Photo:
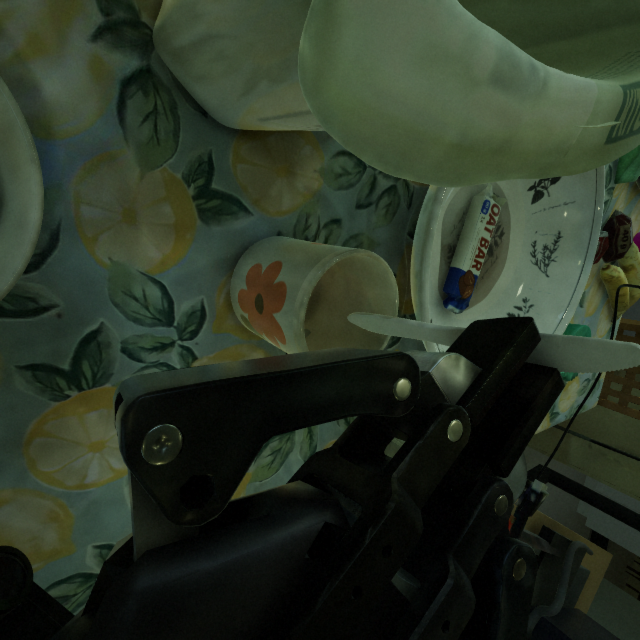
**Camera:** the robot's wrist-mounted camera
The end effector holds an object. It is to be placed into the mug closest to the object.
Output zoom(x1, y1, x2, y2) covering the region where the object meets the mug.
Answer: zoom(160, 170, 430, 440)
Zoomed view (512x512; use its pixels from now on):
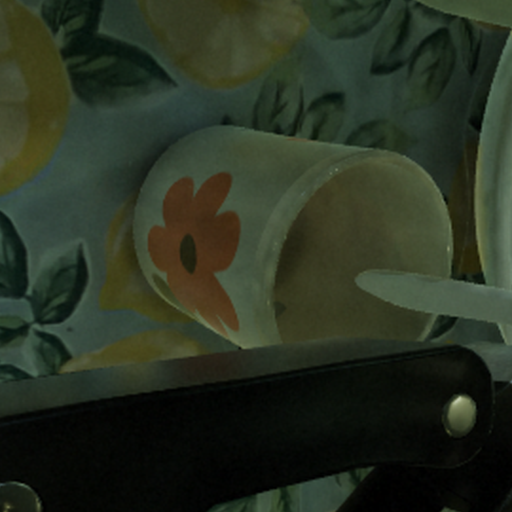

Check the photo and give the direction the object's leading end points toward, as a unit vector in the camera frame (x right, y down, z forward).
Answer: [-0.37, -0.07, 0.93]

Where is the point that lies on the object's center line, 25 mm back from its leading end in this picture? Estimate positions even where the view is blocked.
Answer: [396, 287]

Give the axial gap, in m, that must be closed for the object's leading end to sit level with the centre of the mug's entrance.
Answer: 0.0097 m

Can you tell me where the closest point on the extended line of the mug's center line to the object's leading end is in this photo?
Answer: [387, 283]

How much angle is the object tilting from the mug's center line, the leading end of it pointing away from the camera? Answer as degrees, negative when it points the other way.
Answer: 17

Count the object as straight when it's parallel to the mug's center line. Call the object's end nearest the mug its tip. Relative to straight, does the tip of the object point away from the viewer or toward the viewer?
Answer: away

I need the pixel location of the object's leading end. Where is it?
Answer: [357, 281]

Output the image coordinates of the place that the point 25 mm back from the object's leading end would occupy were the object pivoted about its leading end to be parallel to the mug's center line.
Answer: [413, 302]

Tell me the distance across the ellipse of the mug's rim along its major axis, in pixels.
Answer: 228

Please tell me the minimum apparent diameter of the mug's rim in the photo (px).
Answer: 166

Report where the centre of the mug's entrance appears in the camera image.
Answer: [368, 276]

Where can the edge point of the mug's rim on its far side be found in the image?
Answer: [439, 302]

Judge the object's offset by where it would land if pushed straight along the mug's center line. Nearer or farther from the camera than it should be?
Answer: nearer

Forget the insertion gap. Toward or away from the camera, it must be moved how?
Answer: Away from the camera

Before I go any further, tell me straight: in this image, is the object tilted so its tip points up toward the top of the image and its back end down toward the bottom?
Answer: No

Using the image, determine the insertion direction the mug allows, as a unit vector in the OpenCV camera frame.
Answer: [-0.59, -0.24, 0.77]

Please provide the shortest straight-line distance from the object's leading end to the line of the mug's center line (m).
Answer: 0.0129
